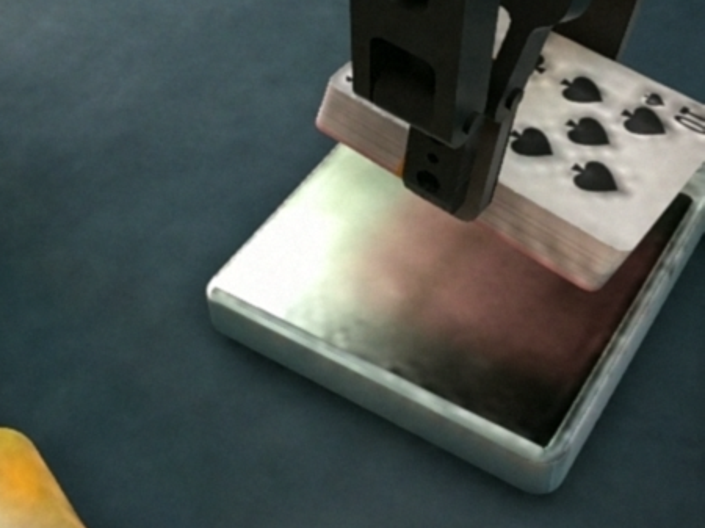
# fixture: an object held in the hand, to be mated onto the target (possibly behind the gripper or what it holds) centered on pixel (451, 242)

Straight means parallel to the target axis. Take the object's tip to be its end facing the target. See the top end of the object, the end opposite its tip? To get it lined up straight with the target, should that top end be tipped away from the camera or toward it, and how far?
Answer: Away from the camera, 4 degrees.
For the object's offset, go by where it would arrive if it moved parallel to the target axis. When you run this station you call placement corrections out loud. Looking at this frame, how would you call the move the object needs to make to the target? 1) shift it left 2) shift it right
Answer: 1
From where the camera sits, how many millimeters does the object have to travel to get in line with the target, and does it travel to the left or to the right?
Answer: 11.8 mm, to the left
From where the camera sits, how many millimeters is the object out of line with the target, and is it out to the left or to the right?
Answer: 11.8 mm, to the right
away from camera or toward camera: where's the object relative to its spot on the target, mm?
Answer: away from camera, 15.5 mm
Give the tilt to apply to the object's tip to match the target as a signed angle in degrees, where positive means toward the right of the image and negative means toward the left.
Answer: +8°
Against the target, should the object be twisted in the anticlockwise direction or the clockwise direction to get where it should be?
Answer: anticlockwise
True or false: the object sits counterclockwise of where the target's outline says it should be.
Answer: False.
